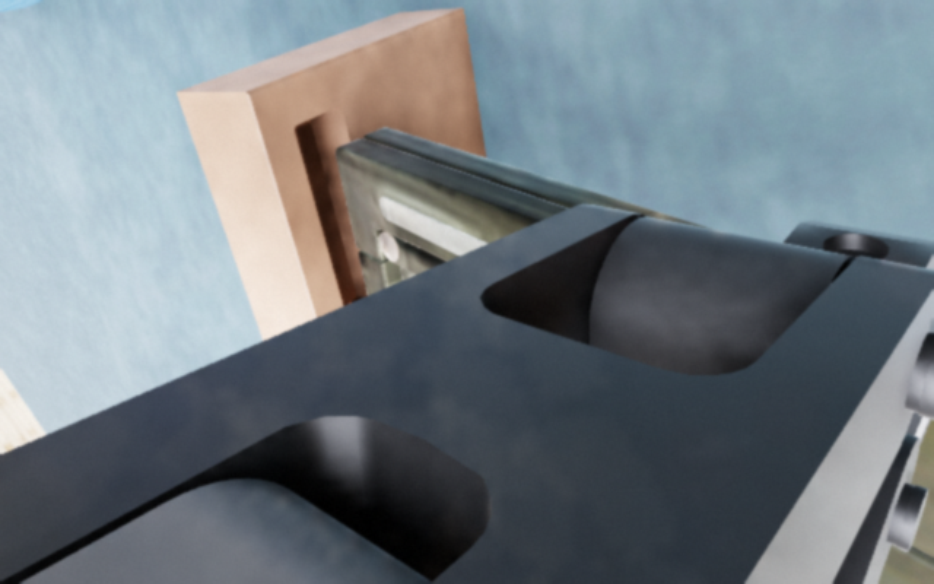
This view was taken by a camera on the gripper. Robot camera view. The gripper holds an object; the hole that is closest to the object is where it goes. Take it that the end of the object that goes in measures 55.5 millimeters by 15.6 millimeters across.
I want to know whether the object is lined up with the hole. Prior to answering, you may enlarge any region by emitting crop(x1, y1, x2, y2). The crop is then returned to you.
crop(170, 0, 590, 420)
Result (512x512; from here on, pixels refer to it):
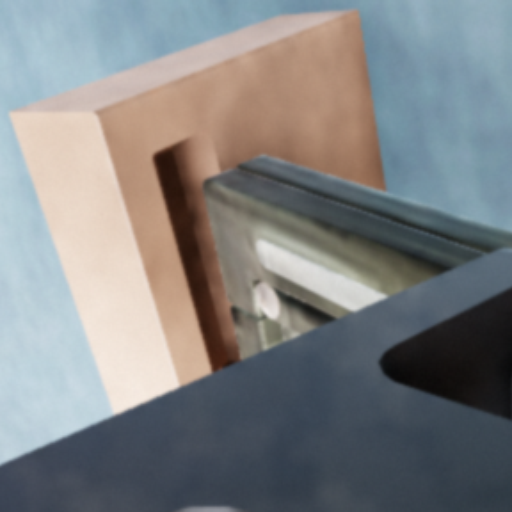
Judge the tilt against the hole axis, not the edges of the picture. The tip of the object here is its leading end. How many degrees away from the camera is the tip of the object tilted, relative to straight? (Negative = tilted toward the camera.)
13°
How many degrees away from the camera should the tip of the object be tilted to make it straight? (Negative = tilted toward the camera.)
-13°
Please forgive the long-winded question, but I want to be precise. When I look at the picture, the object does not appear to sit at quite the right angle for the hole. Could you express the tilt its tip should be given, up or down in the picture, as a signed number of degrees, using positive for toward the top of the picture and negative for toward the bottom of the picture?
-11°
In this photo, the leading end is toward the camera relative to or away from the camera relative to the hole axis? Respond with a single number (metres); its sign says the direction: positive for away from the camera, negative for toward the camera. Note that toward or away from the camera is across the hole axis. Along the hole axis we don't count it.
+0.0077
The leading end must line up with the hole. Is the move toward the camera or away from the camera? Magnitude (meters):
toward, 0.0077 m
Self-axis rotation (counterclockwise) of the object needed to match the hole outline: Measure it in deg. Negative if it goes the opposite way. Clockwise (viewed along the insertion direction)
-1
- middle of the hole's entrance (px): [215, 273]
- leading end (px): [257, 289]
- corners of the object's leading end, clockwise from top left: [197, 177], [263, 152], [306, 381], [251, 412]
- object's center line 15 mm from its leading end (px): [299, 310]
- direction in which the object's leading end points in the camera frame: [-0.64, -0.33, 0.69]
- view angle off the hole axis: 47°
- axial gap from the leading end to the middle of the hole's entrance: 0.0053 m
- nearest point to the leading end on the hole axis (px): [234, 275]
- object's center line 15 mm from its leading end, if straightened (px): [313, 297]
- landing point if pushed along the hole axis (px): [239, 287]
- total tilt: 17°
